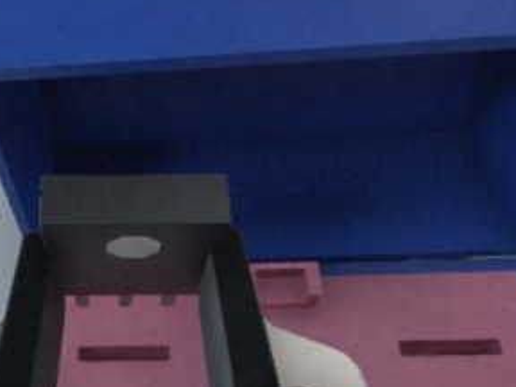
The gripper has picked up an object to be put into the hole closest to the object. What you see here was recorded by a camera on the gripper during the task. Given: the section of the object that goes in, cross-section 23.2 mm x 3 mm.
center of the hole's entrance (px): (123, 353)
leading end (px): (124, 305)
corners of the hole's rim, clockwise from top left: (77, 346), (169, 344), (169, 360), (77, 361)
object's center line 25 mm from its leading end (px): (128, 266)
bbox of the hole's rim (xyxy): [77, 344, 169, 361]
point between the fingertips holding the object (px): (131, 263)
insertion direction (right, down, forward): [0.10, 0.42, 0.90]
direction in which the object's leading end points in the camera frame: [-0.02, 0.41, 0.91]
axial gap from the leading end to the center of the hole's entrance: 20 mm
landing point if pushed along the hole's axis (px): (130, 329)
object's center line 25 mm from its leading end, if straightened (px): (113, 265)
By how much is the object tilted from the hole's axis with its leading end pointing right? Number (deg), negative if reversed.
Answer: -6
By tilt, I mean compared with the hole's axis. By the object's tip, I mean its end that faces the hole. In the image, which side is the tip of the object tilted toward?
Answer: Left
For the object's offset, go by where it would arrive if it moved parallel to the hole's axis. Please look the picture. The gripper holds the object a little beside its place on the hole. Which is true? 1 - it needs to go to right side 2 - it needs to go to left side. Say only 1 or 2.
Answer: 2
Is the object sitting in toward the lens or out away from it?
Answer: out
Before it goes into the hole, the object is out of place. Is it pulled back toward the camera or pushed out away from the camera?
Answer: Pushed out
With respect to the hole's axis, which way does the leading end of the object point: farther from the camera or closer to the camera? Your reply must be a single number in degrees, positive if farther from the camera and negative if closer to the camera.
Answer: 3
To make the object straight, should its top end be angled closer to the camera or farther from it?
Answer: It should be angled farther from the camera.
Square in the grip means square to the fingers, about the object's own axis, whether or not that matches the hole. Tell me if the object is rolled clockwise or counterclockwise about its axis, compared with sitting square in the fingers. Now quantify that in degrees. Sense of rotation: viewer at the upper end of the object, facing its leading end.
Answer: 1° counterclockwise
